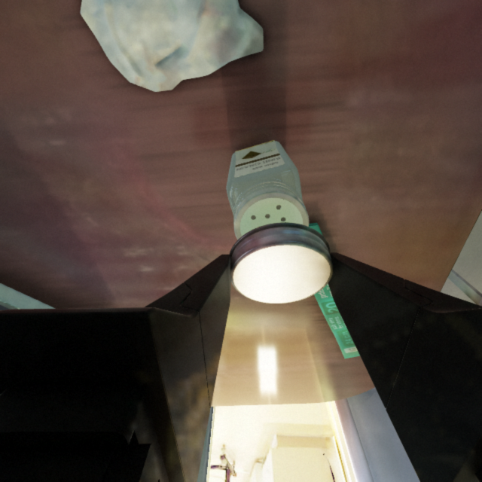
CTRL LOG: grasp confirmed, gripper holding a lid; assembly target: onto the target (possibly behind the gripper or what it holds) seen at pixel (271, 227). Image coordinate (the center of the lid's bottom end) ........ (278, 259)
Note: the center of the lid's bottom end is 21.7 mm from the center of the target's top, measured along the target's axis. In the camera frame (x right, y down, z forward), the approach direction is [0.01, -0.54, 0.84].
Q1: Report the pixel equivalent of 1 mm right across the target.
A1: 1.9

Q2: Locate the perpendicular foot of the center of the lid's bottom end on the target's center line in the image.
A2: (276, 251)

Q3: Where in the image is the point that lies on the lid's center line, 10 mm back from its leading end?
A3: (280, 277)

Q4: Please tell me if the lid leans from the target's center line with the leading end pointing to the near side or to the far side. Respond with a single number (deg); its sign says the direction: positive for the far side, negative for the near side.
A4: -11.7

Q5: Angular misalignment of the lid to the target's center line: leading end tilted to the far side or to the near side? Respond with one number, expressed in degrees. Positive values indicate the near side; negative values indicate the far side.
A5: 11.7

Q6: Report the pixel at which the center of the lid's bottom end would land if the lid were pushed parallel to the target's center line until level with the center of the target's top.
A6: (273, 234)

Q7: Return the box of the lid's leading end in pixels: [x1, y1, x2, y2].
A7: [229, 221, 329, 287]

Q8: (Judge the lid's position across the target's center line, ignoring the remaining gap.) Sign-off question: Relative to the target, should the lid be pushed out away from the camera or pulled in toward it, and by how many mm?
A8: In toward the camera, 4.2 mm

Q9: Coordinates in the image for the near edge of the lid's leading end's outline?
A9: (270, 222)

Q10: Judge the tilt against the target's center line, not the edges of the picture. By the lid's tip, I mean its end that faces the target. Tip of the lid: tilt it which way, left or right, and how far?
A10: 3.3° to the left

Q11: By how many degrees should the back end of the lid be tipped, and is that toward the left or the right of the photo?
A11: 3.3°, toward the right.
